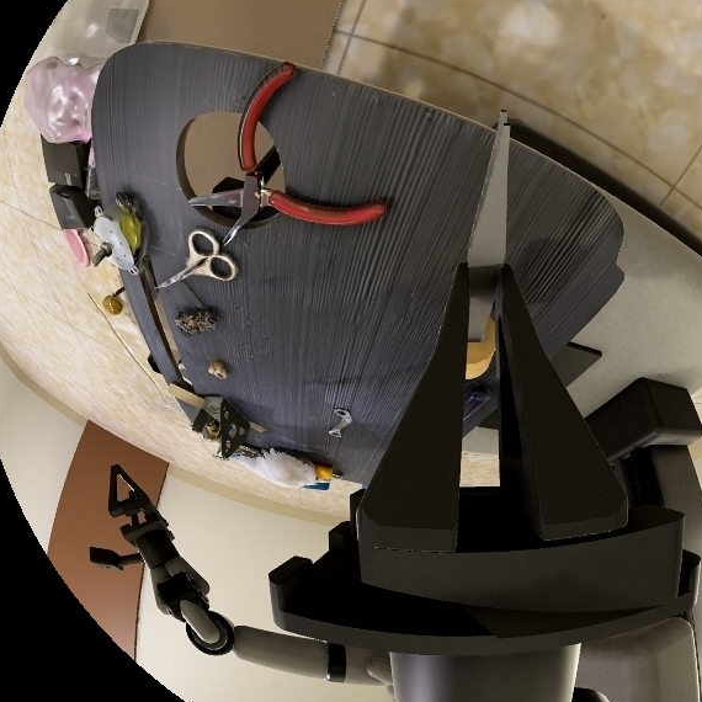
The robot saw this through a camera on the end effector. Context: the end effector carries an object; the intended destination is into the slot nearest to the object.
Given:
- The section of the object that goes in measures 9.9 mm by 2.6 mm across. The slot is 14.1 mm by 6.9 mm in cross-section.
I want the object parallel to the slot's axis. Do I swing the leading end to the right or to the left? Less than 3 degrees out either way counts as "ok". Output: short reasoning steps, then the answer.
Leading end at (474, 335)
50 mm back along its center line: (481, 284)
If it were straight, that would be at (479, 294)
The difference has a component of 1.7 px to the right
At about 2.99 px/mm, that's 1.7 / 2.99 = 0.6 mm
Its tail end leans asin(0.6 / 50) = 1° that way, so its leading end points to the left
Answer: ok
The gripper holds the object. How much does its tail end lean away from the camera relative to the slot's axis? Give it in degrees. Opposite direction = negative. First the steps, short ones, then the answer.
If it were straight, the object would be seen about 16° from end-on
It's seen about 20° from end-on
Its tail end leans 20 - 16 = 4° further from the camera, so its leading end points nearer to the camera
Answer: 4
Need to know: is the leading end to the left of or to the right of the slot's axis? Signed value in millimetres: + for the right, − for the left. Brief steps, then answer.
Leading end at (474, 335), slot at (468, 335)
Gap along the axis ≈ 0.5 mm
Pushed straight in, it lands at (474, 335)
Its miss has a component of 5.9 px to the right
Scale that way ≈ 2.13 px/mm
Offset = 5.9 / 2.13 = 2.8 mm
Answer: 2.8
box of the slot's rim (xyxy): [453, 328, 483, 342]
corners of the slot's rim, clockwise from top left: (453, 328), (483, 328), (483, 342), (453, 342)
